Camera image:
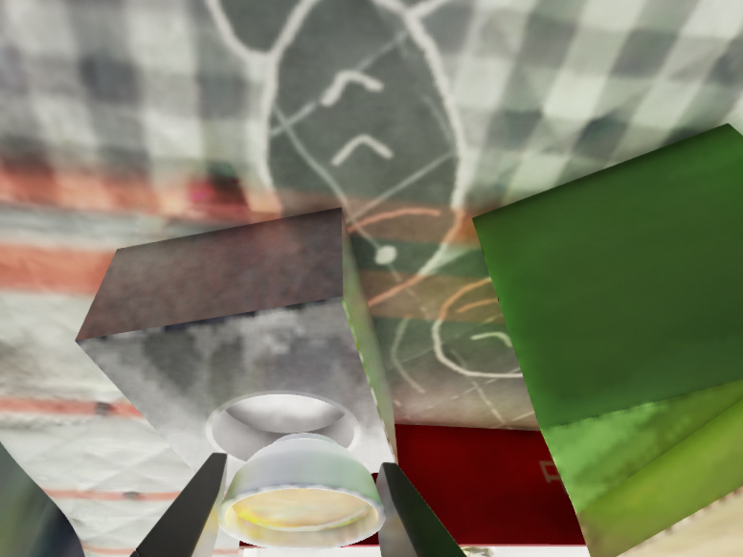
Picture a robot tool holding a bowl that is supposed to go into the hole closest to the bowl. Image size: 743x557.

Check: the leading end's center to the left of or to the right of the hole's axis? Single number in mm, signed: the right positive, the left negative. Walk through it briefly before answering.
Leading end at [305, 449], hole at [283, 434]
Gap along the axis ≈ 3.3 mm
Pushed straight in, it lands at [305, 438]
Its miss has a component of 22.0 px to the right
Scale that way ≈ 3.65 px/mm
Offset = 22.0 / 3.65 = 6.0 mm
=> 6.0
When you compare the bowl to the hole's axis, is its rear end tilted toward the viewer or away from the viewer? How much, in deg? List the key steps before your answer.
Leading end at [305, 449]
10 mm back along its center line: [303, 486]
If it were straight, that would be at [303, 485]
The difference has a component of 0.3 px away from the viewer
At about 1.74 px/mm, that's 0.3 / 1.74 = 0.2 mm
Its rear end leans asin(0.2 / 10) = 1° that way, so its leading end points toward the viewer
=> away, 1 degree
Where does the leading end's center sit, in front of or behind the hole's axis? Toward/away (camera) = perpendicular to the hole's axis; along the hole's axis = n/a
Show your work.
Leading end at [305, 449], hole at [283, 434]
Gap along the axis ≈ 3.3 mm
Pushed straight in, it lands at [305, 438]
Its miss has a component of 3.7 px away from the viewer
Scale that way ≈ 1.87 px/mm
Offset = 3.7 / 1.87 = 2.0 mm
=> behind
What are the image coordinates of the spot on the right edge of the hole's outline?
[354, 436]
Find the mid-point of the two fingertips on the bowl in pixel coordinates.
[312, 465]
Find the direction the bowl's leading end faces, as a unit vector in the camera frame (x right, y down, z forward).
[-0.03, -0.70, 0.72]
